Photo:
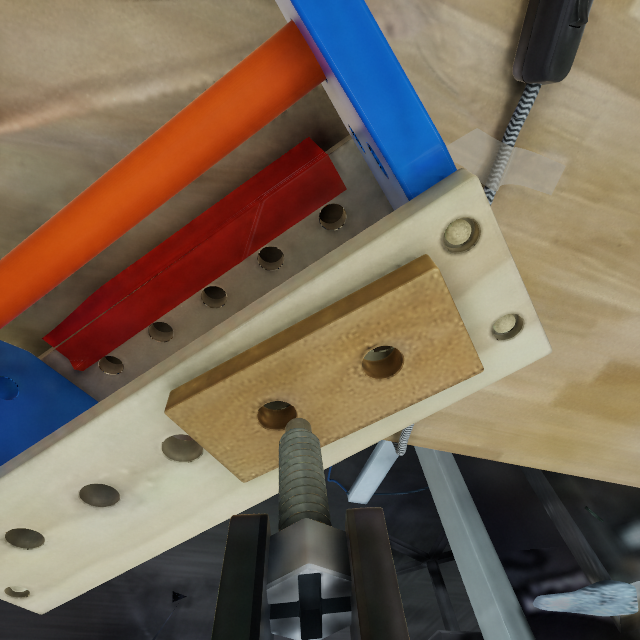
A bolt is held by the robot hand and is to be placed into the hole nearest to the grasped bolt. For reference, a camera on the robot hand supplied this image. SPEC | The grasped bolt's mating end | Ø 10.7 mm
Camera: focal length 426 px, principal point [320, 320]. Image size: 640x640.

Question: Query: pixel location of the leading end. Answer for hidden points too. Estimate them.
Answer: [298, 427]
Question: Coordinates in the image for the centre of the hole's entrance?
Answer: [277, 416]
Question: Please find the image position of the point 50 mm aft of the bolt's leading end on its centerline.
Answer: [310, 600]
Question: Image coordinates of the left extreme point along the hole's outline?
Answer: [257, 417]
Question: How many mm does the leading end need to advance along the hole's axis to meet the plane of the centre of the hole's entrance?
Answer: 11 mm
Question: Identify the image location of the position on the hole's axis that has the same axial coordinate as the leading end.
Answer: [277, 443]
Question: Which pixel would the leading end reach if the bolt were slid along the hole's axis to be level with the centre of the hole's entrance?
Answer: [296, 401]
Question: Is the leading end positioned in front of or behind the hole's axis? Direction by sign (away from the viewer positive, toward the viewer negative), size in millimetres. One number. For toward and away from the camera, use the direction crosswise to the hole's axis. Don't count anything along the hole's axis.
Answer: -6
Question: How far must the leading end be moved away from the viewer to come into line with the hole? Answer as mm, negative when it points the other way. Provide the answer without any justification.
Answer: +6
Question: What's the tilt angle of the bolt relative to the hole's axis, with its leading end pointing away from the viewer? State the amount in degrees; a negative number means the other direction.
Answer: +11
